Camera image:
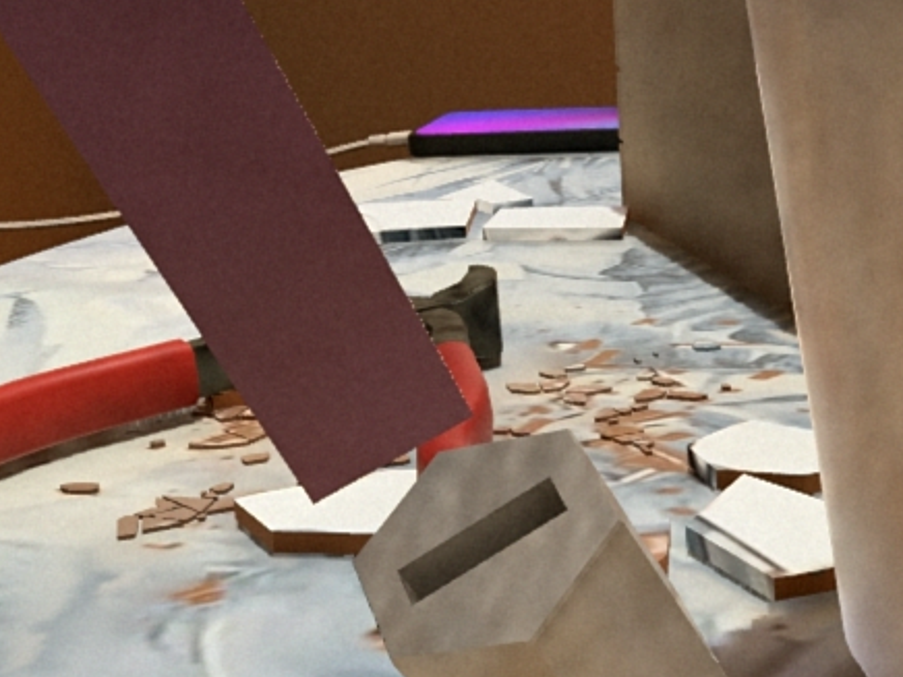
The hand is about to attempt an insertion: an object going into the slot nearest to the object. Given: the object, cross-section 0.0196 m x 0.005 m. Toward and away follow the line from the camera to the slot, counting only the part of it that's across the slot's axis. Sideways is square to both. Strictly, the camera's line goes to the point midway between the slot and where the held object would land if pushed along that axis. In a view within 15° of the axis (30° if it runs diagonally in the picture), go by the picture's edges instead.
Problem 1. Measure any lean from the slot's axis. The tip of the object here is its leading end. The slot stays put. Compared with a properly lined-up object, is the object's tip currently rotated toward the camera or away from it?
The tip is rotated 2.4° toward the camera.
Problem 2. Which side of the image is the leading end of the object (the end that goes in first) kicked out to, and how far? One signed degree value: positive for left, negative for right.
4.8°
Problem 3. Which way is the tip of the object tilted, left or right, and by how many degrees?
Left, 4.8 degrees
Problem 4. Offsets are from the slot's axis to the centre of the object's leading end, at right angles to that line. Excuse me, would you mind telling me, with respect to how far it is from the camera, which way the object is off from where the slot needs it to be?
Too near the camera
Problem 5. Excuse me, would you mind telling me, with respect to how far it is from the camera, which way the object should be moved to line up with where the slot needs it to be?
Farther from the camera
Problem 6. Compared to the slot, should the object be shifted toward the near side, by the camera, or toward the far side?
Toward the far side, 1.0 mm.
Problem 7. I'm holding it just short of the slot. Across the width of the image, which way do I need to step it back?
To the right.
